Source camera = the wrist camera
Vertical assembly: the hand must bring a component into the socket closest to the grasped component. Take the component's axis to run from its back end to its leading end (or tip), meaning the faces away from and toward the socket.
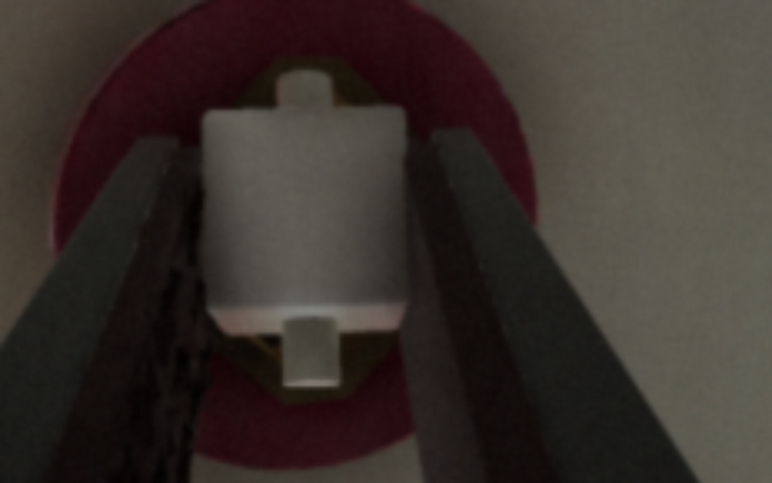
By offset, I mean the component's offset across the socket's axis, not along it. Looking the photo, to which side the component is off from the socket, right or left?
Left
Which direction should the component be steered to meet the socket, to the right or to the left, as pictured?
It should be steered to the right.
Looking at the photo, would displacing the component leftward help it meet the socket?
No
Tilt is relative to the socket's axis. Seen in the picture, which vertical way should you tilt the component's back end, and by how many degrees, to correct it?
Down, 24°
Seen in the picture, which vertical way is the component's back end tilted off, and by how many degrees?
Up, 24°
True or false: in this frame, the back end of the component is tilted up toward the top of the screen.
True
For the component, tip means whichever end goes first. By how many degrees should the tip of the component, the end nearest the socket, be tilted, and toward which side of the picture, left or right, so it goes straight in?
14° to the left
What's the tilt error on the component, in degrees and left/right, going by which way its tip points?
14° right
